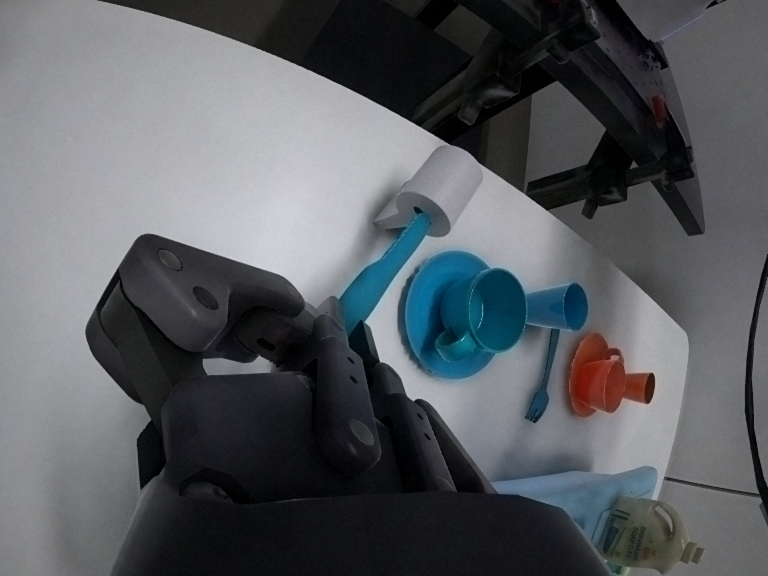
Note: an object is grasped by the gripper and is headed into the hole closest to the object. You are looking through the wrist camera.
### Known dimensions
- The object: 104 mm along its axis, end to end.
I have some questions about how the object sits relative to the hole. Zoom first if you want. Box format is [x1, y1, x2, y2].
[370, 200, 480, 310]
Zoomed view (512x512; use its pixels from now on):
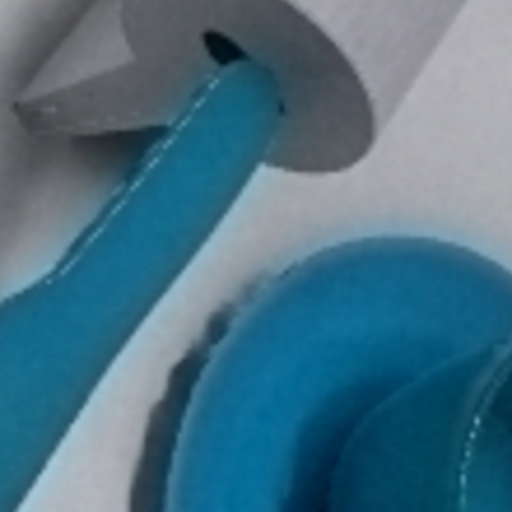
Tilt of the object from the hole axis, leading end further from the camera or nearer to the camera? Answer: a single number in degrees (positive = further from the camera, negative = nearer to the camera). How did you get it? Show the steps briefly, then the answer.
If it were straight, the object would be seen about 57° from end-on
It's seen about 46° from end-on
Its tail end leans 57 - 46 = 11° nearer to the camera, so its leading end points further from the camera
Answer: 11
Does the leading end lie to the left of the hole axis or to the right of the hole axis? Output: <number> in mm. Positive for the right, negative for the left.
2.5
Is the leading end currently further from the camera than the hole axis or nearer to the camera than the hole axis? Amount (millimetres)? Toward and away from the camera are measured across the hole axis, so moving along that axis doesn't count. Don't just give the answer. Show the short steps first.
Leading end at x=268, y=74, hole at x=244, y=72
Gap along the axis ≈ 2.1 mm
Pushed straight in, it lands at x=276, y=62
Its miss has a component of 27.6 px nearer to the camera
Scale that way ≈ 4.33 px/mm
Offset = 27.6 / 4.33 = 6.4 mm
Answer: nearer, 6.4 mm
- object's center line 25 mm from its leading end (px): x=170, y=201
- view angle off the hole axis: 58°
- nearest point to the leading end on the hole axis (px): x=235, y=84
